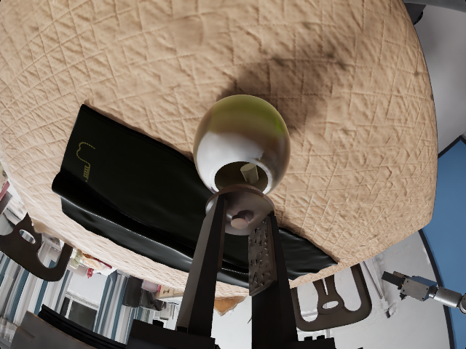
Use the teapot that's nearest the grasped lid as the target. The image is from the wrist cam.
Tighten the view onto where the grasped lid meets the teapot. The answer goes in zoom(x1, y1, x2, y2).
zoom(190, 130, 310, 250)
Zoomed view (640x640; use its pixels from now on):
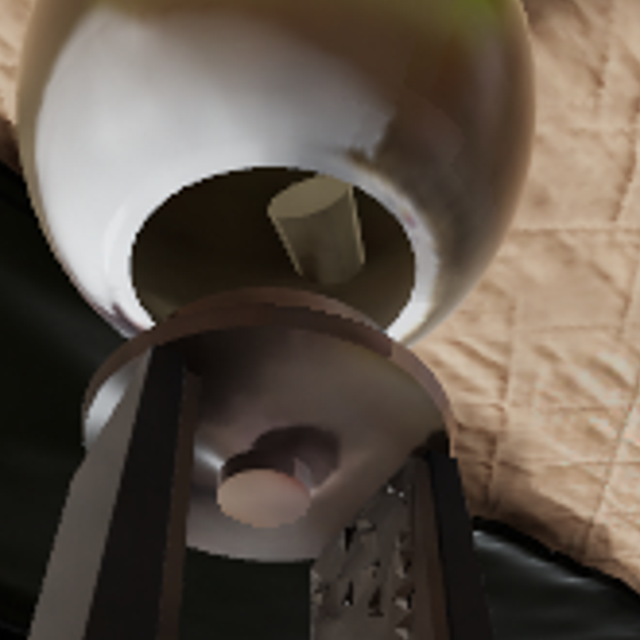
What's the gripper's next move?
Tilt the grasped lid's rear end 5° farther from the camera, pivoting on its leading end. Shift the grasped lid 2.7 mm closer to the camera. Then slide it straight in.
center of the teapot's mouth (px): [272, 277]
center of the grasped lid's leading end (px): [270, 390]
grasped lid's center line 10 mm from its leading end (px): [267, 450]
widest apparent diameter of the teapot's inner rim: 286 px
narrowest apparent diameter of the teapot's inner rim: 202 px
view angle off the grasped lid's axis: 47°
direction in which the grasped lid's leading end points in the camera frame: [0.07, -0.62, 0.78]
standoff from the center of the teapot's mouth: 17.6 mm
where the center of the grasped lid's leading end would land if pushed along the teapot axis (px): [273, 290]
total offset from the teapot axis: 2.7 mm
